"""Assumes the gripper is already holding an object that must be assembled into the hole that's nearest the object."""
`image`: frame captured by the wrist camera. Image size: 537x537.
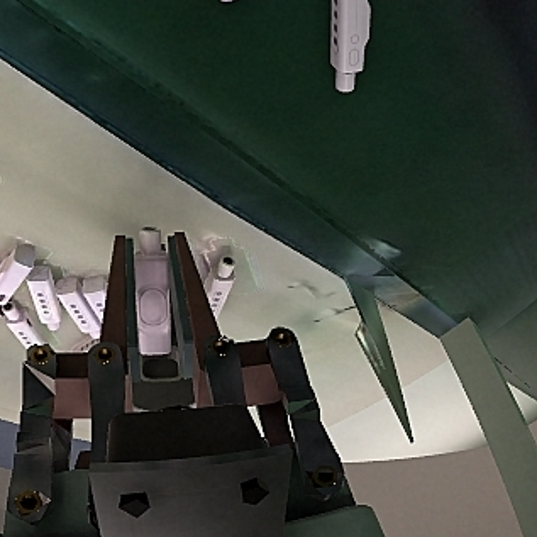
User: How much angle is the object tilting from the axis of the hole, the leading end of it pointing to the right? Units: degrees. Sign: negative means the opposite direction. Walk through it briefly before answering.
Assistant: Leading end at (155, 348)
50 mm back along its center line: (150, 244)
If it were straight, that would be at (153, 281)
The difference has a component of 3.6 px to the left
At about 2.6 px/mm, that's 3.6 / 2.6 = 1.4 mm
Its tail end leans asin(1.4 / 50) = 2° that way, so its leading end points to the right
Answer: 2
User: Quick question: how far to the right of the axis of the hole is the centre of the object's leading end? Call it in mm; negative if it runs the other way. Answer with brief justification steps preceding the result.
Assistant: Leading end at (155, 348), hole at (160, 363)
Gap along the axis ≈ 4.7 mm
Pushed straight in, it lands at (155, 353)
Its miss has a component of 5.1 px to the left
Scale that way ≈ 2.21 px/mm
Offset = 5.1 / 2.21 = 2.3 mm
Answer: -2.3
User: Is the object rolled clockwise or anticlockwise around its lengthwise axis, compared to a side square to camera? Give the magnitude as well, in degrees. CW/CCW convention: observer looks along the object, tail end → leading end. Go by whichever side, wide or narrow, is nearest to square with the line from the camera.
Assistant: 1 degree clockwise
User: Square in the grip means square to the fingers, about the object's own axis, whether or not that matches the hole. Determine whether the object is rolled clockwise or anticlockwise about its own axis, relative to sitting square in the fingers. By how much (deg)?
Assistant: 3 degrees clockwise
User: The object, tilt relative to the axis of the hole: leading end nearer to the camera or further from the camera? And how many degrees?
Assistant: 29 degrees nearer
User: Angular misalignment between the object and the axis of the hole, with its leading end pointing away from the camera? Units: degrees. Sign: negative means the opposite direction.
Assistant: -29
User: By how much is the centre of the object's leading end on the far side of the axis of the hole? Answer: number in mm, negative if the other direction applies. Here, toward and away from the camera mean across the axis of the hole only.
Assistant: 5.6
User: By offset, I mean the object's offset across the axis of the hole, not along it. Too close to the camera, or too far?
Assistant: Too far.
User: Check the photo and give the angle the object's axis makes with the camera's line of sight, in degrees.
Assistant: 58
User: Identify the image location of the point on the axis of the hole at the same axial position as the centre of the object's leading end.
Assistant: (160, 358)
